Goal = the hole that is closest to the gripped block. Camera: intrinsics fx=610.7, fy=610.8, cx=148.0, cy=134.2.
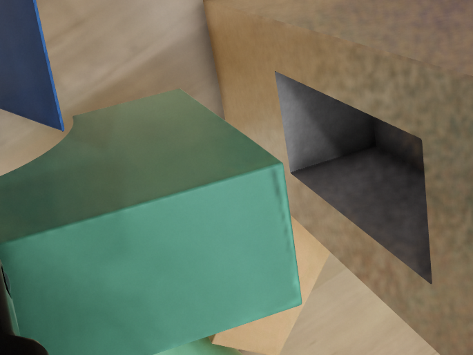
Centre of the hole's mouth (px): (340, 160)
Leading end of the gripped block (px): (232, 177)
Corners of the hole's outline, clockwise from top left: (274, 70), (422, 139), (432, 285), (290, 173)
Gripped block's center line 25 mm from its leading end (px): (147, 202)
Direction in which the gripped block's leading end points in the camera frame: [0.95, -0.26, 0.17]
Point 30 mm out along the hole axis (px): (245, 190)
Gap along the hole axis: 34 mm
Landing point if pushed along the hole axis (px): (341, 143)

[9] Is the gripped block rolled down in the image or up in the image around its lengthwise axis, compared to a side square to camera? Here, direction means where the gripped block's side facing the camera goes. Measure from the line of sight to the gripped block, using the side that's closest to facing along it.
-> Down

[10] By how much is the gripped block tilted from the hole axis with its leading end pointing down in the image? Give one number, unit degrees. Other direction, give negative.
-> 1

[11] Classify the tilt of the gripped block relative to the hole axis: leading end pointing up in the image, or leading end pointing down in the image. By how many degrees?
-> 1 degree down

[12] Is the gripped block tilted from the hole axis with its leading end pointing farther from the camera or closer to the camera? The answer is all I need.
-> Farther

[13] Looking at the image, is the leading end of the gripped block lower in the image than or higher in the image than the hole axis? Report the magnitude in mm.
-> 5 mm higher

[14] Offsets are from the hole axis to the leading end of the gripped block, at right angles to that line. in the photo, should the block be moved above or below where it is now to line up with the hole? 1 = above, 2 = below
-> 2

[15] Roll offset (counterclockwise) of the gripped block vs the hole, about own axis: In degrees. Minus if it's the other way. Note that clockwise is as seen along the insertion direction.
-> 0

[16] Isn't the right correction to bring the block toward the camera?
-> No

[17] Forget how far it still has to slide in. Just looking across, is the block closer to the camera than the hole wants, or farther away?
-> closer
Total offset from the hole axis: 6 mm
